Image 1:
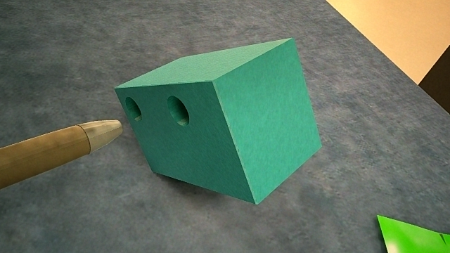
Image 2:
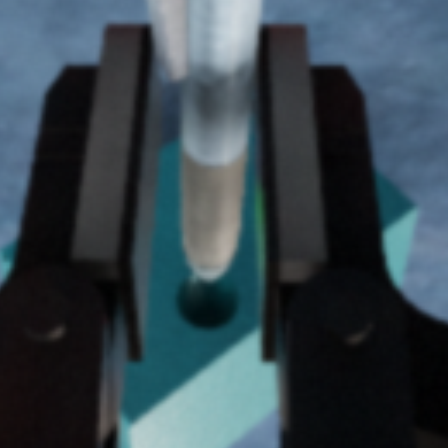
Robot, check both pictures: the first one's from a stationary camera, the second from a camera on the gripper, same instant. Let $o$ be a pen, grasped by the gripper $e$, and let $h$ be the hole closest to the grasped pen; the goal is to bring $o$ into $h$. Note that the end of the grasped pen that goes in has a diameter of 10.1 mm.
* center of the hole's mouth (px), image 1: [178, 111]
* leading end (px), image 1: [119, 126]
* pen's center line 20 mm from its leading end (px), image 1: [61, 147]
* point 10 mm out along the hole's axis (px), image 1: [157, 122]
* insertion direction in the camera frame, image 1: [0.70, -0.46, 0.55]
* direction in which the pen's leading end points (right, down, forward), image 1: [0.65, -0.31, 0.69]
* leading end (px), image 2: [208, 268]
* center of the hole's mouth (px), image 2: [207, 299]
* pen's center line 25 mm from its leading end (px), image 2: [211, 216]
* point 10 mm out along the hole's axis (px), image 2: [208, 273]
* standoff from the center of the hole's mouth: 26.1 mm
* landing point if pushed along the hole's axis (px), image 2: [207, 339]
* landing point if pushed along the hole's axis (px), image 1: [179, 95]
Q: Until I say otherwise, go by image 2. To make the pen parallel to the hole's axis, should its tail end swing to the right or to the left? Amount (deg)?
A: 0.5° left
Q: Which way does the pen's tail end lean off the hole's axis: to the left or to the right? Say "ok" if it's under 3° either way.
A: ok
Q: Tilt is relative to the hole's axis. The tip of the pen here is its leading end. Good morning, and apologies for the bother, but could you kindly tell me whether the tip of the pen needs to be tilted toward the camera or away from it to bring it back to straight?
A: Toward
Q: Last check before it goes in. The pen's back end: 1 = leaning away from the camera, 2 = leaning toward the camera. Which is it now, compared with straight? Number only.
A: 2
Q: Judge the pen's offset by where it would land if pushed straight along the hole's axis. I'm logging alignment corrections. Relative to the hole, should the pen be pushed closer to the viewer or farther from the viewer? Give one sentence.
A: It should be pushed farther from the viewer.
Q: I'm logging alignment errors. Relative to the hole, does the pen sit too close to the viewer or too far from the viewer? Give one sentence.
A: It sits too close to the viewer.
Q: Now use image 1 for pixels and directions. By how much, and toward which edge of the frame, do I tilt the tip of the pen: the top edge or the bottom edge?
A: 7.3° toward the top edge
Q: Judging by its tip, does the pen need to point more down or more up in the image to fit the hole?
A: up
